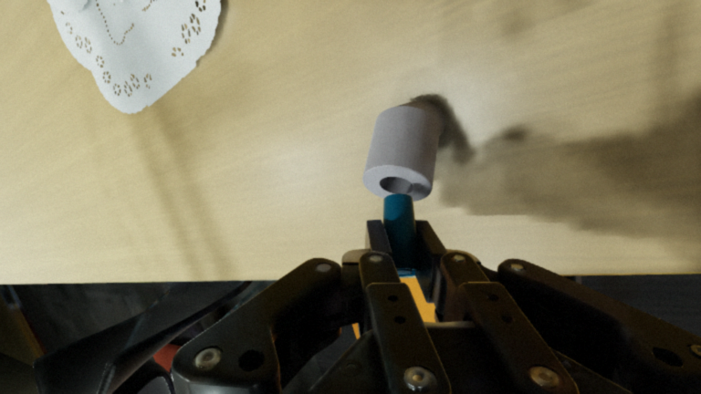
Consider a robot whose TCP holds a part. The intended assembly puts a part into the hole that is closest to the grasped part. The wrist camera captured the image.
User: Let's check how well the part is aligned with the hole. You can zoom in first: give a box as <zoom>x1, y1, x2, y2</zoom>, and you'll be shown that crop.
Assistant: <zoom>320, 130, 500, 310</zoom>
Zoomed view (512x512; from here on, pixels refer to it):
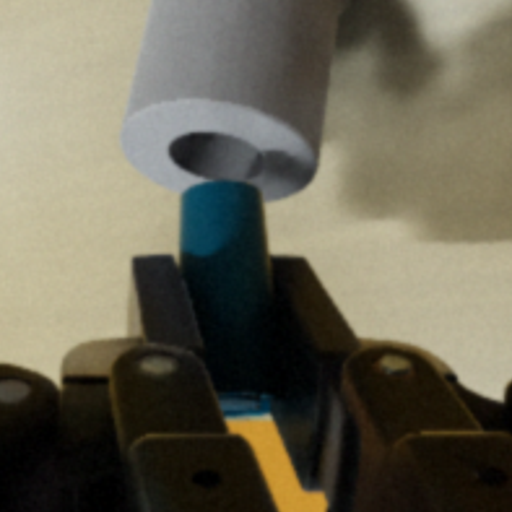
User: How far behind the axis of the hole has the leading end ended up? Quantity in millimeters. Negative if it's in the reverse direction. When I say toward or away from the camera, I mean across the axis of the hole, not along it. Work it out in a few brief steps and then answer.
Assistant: Leading end at (221, 195), hole at (216, 157)
Gap along the axis ≈ 9.2 mm
Pushed straight in, it lands at (229, 148)
Its miss has a component of 11.0 px toward the viewer
Scale that way ≈ 2.85 px/mm
Offset = 11.0 / 2.85 = 3.9 mm
Answer: -3.9
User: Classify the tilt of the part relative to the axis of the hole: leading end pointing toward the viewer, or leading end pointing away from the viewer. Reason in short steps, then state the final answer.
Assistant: If it were straight, the part would be seen about 63° from end-on
It's seen about 67° from end-on
Its rear end leans 67 - 63 = 4° away from the viewer, so its leading end points toward the viewer
Answer: Toward
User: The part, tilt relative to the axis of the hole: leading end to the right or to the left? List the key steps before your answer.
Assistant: Leading end at (221, 195)
30 mm back along its center line: (228, 372)
If it were straight, that would be at (191, 365)
The difference has a component of 37.8 px to the right
At about 6.5 px/mm, that's 37.8 / 6.5 = 5.8 mm
Its rear end leans asin(5.8 / 30) = 11° that way, so its leading end points to the left
Answer: Left
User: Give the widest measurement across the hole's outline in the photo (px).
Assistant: 98 px
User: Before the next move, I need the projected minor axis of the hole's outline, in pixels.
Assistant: 48 px
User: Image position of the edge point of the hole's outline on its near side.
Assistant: (220, 133)
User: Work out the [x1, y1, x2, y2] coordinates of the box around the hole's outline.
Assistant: [168, 131, 265, 181]
